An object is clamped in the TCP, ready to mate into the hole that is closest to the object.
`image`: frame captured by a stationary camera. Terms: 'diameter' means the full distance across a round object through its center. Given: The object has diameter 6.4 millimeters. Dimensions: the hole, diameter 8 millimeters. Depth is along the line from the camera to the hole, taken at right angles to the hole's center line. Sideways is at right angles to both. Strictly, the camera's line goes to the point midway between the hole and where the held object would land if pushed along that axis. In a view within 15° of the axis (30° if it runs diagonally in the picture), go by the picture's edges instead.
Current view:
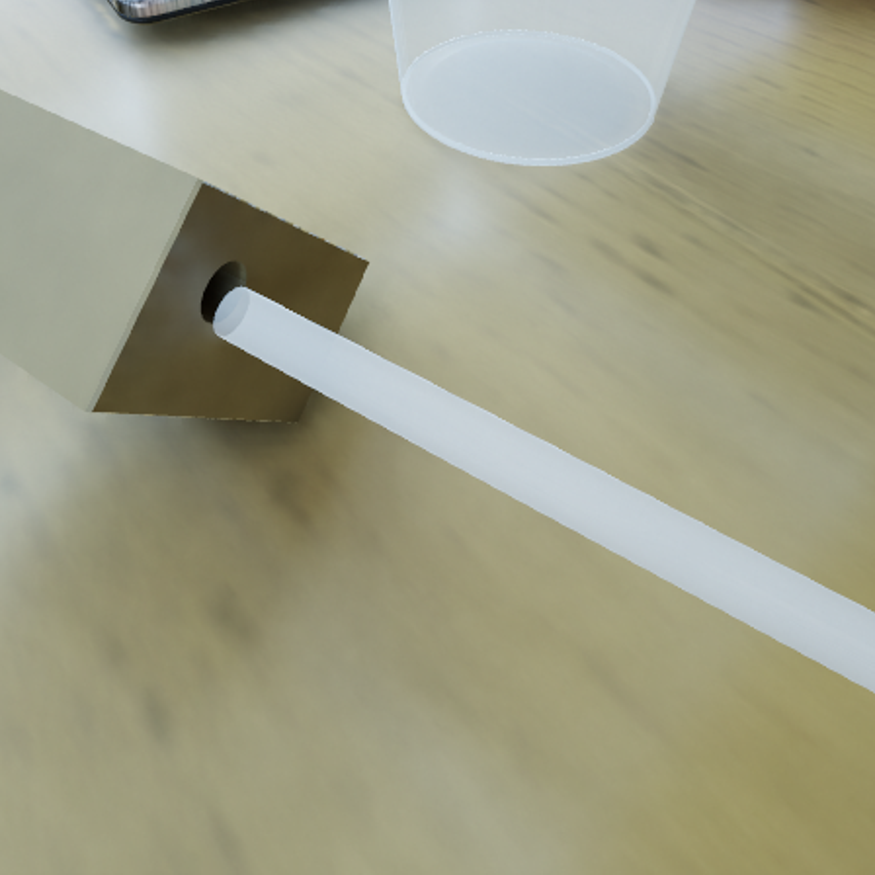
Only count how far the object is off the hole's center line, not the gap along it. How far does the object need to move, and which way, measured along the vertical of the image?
1.6 mm toward the top
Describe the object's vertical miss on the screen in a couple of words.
Too far down
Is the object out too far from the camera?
Yes
